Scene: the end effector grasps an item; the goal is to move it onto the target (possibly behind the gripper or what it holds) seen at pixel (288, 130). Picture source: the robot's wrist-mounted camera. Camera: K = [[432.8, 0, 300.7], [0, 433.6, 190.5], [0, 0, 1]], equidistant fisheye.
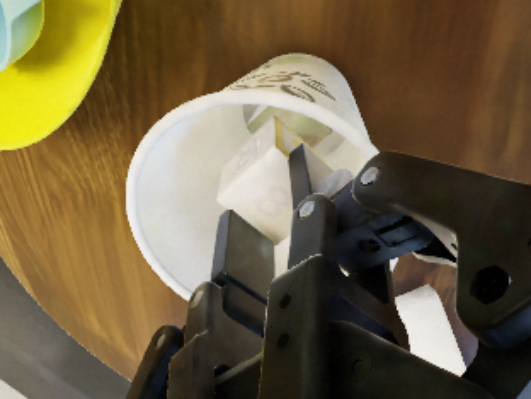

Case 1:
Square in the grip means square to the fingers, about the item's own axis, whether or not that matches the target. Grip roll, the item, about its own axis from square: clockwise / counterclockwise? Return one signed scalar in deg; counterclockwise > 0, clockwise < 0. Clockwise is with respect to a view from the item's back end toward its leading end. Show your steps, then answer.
Across its leading end, its midline runs from [249, 184] to [301, 137]
Square in the fingers, that would run from [249, 184] to [301, 138]
So it's rolled about 0°
Answer: 0
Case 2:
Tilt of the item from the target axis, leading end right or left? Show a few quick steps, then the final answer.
Leading end at [274, 161]
20 mm back along its center line: [275, 187]
If it were straight, that would be at [266, 186]
The difference has a component of 8.9 px right
At about 2.79 px/mm, that's 8.9 / 2.79 = 3.2 mm
Its back end leans asin(3.2 / 20) = 9° that way, so its leading end points left
Answer: Left
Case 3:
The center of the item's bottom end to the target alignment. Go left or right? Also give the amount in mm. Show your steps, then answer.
Leading end at [274, 161], target at [288, 130]
Gap along the axis ≈ 32.9 mm
Pushed straight on, it lands at [285, 130]
Its miss has a component of 3.1 px left
Scale that way ≈ 2.15 px/mm
Offset = 3.1 / 2.15 = 1.4 mm
Answer: 1.4 mm right
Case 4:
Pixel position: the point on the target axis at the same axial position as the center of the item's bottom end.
[278, 161]
